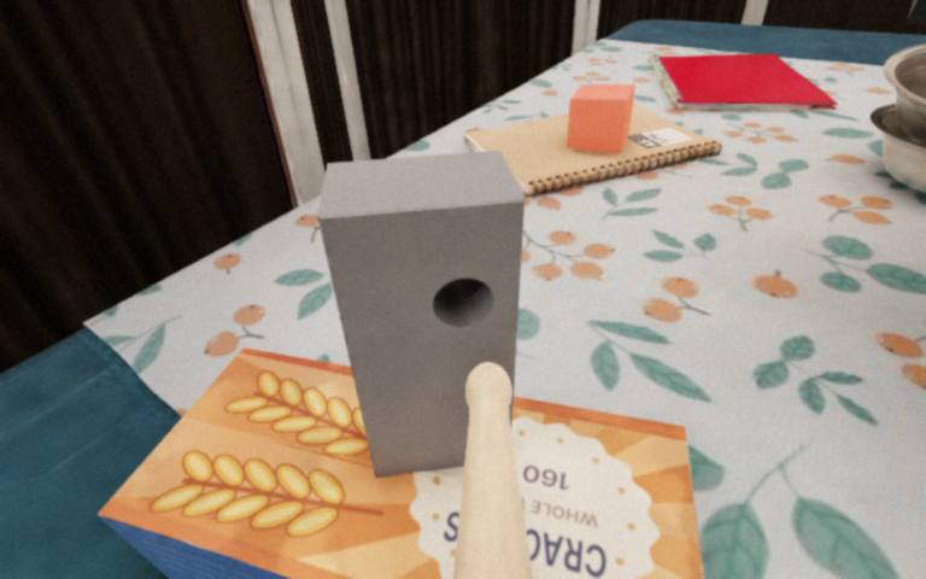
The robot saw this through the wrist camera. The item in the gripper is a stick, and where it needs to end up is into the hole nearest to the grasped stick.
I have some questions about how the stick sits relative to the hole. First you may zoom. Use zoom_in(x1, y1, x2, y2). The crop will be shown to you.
zoom_in(320, 120, 670, 470)
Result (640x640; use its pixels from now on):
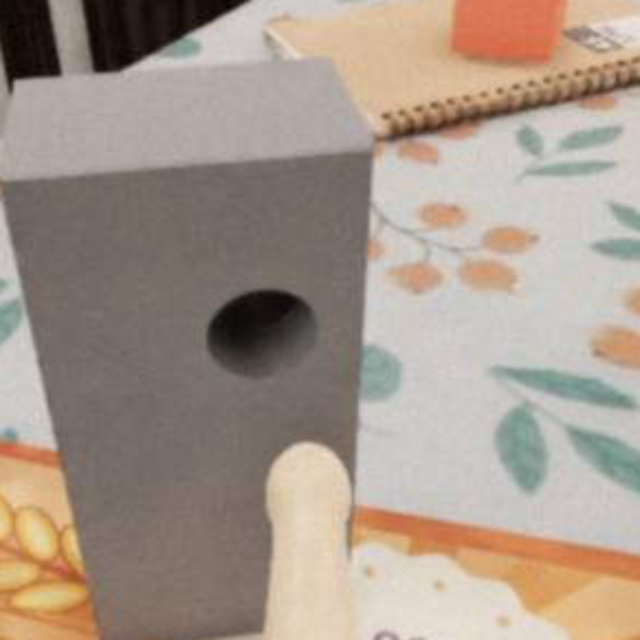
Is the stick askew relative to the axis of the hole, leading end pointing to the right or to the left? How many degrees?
10° right
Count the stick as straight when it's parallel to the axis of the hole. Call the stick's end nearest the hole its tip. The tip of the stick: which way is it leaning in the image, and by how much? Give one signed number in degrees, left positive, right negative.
-10°
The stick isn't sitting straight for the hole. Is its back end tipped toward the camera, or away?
Away
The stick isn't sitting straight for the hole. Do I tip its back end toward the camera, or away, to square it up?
Toward
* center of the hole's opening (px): (262, 335)
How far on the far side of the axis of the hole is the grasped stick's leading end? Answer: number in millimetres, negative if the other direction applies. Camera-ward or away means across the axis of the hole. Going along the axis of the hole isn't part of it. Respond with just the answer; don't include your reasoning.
+6
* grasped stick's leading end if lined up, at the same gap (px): (281, 423)
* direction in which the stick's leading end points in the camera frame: [0.02, -0.70, 0.71]
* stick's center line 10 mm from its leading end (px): (309, 513)
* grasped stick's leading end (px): (307, 449)
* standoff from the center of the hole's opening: 19 mm
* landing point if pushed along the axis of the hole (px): (286, 361)
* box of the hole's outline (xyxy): [207, 289, 318, 378]
